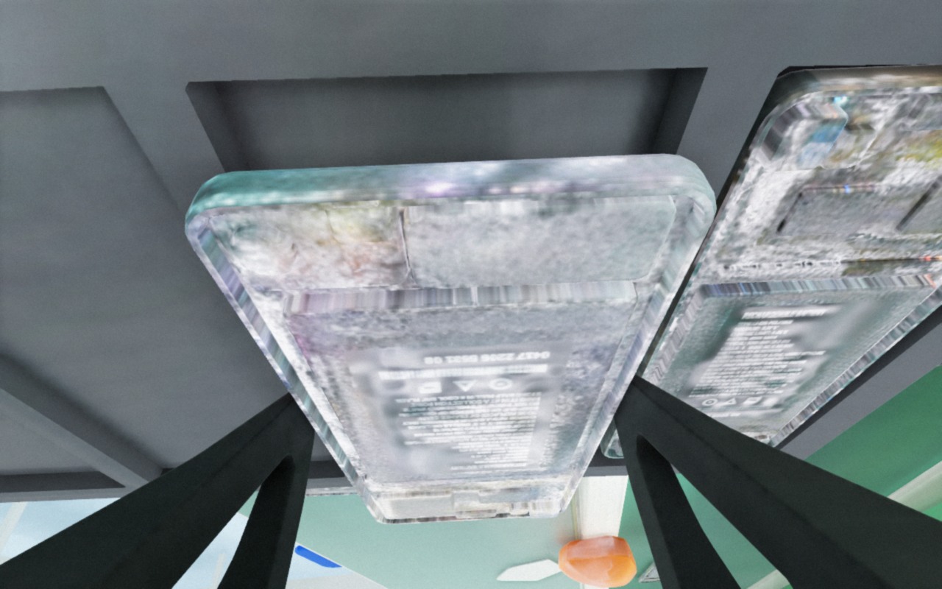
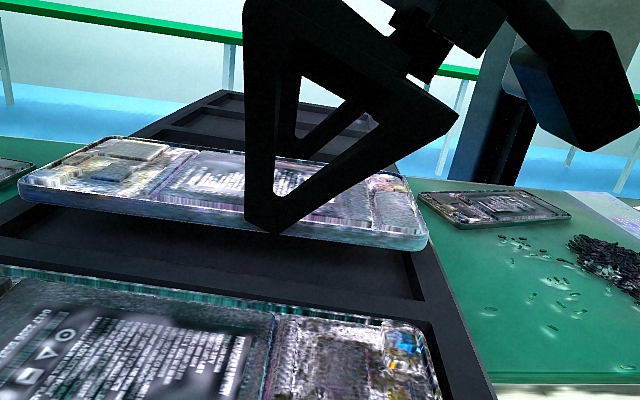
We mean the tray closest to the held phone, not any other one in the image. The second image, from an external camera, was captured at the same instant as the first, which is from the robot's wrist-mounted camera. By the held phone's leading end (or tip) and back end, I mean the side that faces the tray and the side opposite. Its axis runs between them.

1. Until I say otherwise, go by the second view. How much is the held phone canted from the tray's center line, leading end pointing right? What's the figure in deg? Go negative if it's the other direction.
1.5
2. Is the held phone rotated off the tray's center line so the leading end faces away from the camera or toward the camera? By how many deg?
0.4° toward
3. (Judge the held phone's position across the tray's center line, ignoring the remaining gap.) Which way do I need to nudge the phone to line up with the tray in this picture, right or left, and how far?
Left, 3.4 mm
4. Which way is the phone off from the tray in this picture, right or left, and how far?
Right, 3.4 mm
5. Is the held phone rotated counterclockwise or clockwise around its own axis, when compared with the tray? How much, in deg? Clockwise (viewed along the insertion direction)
0.4° counterclockwise
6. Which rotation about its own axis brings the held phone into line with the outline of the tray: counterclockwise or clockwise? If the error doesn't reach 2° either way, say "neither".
neither
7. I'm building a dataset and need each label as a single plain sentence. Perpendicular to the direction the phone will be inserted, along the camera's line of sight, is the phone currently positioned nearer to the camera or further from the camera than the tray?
It is positioned nearer to the camera.
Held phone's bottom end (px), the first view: (465, 414)
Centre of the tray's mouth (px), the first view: (461, 364)
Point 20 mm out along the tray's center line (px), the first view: (463, 426)
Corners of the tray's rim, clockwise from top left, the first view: (182, 79), (704, 62), (560, 466), (371, 476)
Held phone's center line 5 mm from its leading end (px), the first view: (466, 432)
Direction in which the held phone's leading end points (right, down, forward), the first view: [-0.05, -0.78, 0.63]
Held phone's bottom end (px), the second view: (242, 191)
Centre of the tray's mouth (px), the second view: (232, 222)
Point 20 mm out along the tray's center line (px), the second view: (235, 186)
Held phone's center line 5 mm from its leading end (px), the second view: (242, 181)
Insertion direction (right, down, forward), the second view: [-0.15, 0.90, 0.41]
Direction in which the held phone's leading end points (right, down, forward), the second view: [-0.13, 0.90, 0.41]
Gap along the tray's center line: 18.1 mm
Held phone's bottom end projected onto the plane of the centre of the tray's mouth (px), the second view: (239, 224)
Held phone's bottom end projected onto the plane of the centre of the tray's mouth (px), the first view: (462, 358)
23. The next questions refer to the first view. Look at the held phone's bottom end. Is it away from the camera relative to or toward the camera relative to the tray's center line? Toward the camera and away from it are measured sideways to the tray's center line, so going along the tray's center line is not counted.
Toward
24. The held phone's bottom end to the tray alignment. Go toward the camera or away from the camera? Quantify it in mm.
3.6 mm away
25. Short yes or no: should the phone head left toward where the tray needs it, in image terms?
Yes
